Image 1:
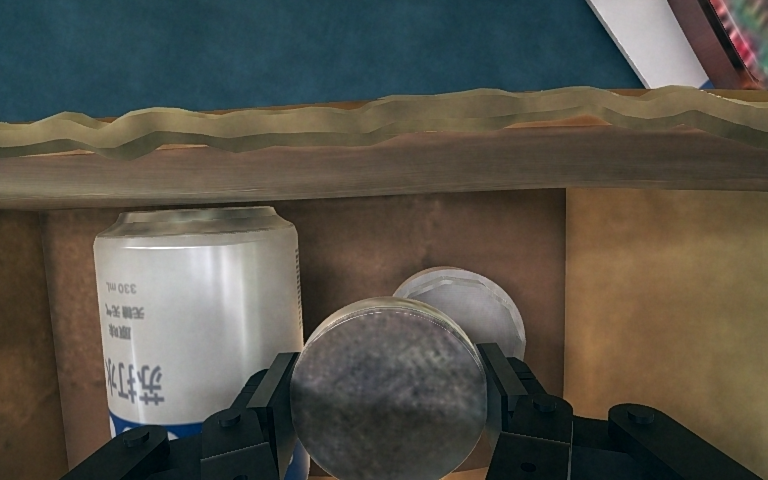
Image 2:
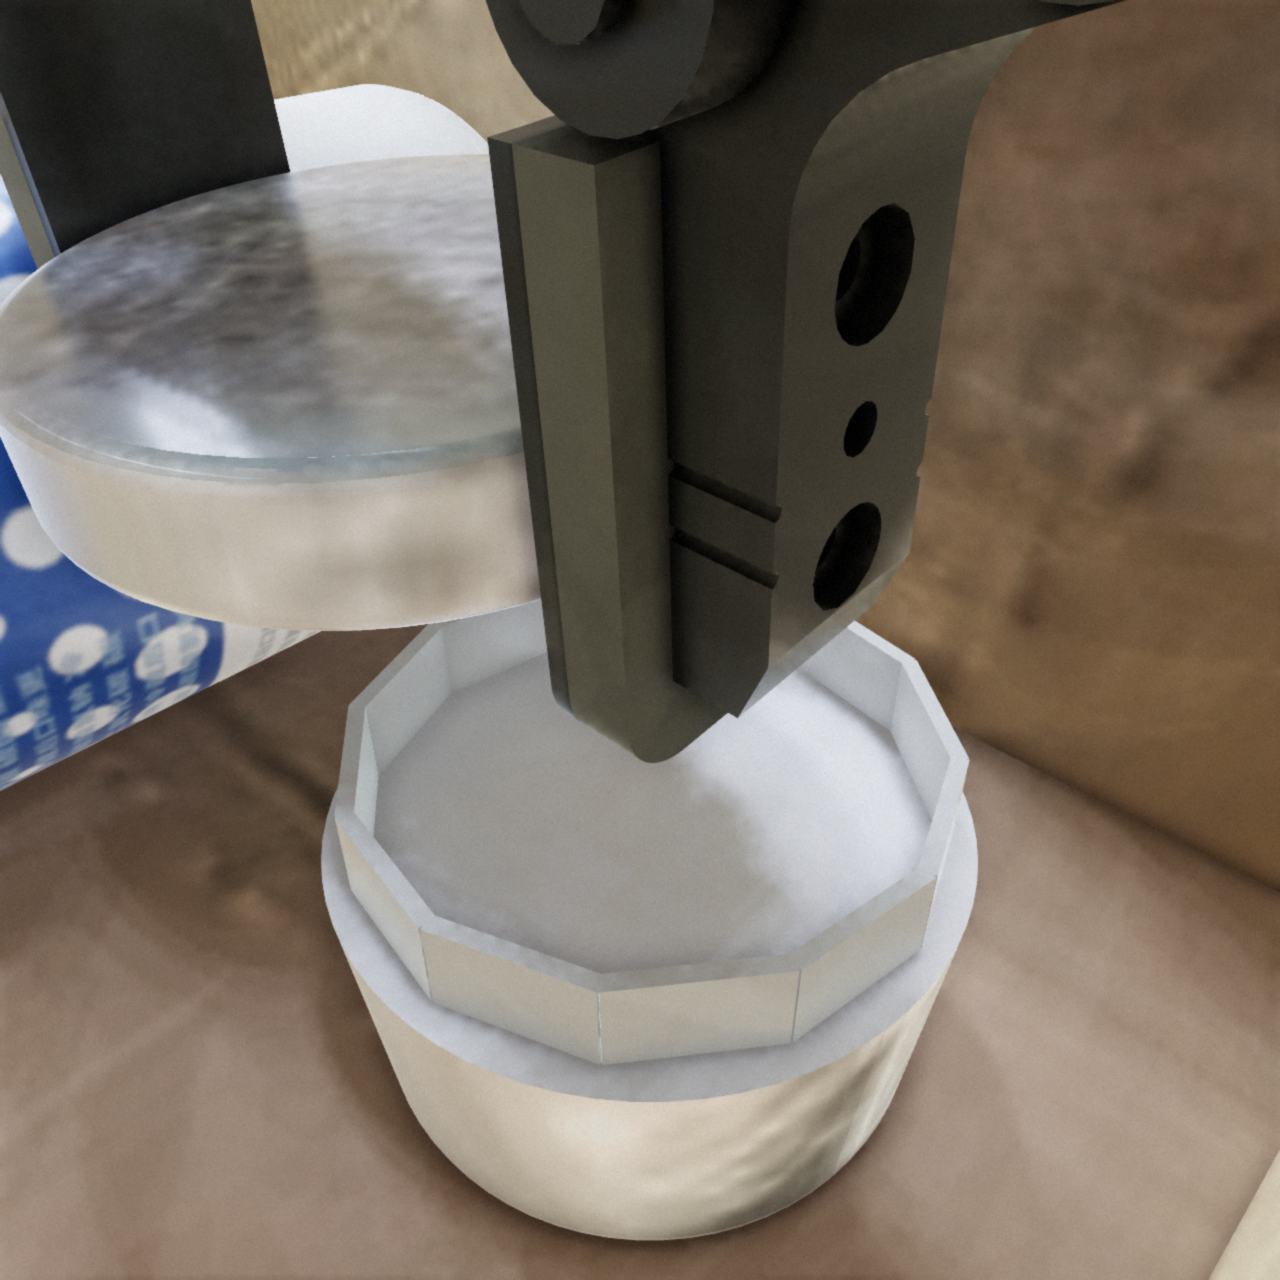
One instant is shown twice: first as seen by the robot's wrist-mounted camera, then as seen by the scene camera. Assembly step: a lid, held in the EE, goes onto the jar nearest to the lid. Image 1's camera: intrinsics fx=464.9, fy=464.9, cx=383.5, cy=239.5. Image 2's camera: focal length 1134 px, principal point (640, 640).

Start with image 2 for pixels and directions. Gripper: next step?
Tilt the lid's rear end 2° right and 3° away from the camera, pivoting on its leading end. Move the lid 16.6 mm right and 15.3 mm toward the camera. Then slide it straight on.
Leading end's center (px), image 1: (388, 384)
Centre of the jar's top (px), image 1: (453, 350)
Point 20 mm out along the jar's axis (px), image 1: (461, 371)
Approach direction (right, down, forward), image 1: [0.03, -0.09, 1.00]
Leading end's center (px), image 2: (417, 413)
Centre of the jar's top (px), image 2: (650, 731)
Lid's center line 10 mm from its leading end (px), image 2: (395, 290)
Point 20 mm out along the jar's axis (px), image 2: (650, 514)
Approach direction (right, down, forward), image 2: [0.00, 0.81, 0.59]
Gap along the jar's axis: 21.6 mm
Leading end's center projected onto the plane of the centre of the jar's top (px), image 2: (446, 634)
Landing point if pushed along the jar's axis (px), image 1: (389, 360)
